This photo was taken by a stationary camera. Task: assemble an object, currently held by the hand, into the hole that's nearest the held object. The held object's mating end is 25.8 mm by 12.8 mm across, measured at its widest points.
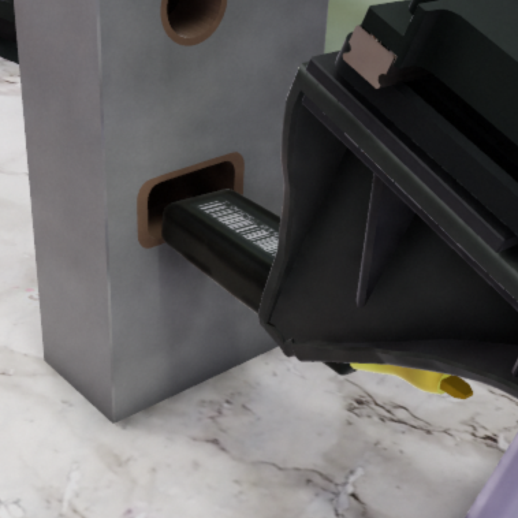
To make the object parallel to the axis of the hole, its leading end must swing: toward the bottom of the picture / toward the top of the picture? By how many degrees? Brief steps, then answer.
Leading end at (194, 212)
50 mm back along its center line: (314, 293)
If it were straight, that would be at (318, 290)
The difference has a component of 3.7 px toward the bottom of the picture
At about 4.05 px/mm, that's 3.7 / 4.05 = 0.9 mm
Its back end leans asin(0.9 / 50) = 1° that way, so its leading end points toward the top of the picture
Answer: down, 1 degree
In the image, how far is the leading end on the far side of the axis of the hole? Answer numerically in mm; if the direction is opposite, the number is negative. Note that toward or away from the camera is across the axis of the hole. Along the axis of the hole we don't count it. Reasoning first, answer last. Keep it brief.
Leading end at (194, 212), hole at (192, 199)
Gap along the axis ≈ 1.6 mm
Pushed straight in, it lands at (191, 210)
Its miss has a component of 4.9 px to the far side
Scale that way ≈ 2.51 px/mm
Offset = 4.9 / 2.51 = 2.0 mm
Answer: 2.0
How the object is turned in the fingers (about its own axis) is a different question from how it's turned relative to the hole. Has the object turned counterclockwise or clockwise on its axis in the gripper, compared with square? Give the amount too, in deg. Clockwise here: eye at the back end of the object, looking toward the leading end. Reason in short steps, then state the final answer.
Across its leading end, its midline runs from (193, 232) to (196, 193)
Square in the fingers, that would run from (192, 232) to (196, 193)
So it's rolled about 1° counterclockwise
Answer: counterclockwise, 1 degree
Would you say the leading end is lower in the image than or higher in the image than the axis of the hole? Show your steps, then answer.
Leading end at (194, 212), hole at (192, 199)
Gap along the axis ≈ 1.6 mm
Pushed straight in, it lands at (191, 210)
Its miss has a component of 9.9 px toward the bottom of the picture
Scale that way ≈ 3.6 px/mm
Offset = 9.9 / 3.6 = 2.8 mm
Answer: lower
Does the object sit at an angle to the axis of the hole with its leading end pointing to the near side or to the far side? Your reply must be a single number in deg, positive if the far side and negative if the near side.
1
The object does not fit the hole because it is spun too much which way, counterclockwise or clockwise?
clockwise
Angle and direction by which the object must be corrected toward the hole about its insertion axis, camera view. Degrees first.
4° counterclockwise
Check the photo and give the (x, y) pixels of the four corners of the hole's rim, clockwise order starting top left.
(147, 186), (235, 157), (233, 211), (148, 242)
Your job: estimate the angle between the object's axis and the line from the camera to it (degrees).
45 degrees
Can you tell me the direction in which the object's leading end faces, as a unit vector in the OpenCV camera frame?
[-0.61, -0.46, 0.65]
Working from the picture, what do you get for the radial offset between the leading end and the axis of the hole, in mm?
3.4 mm
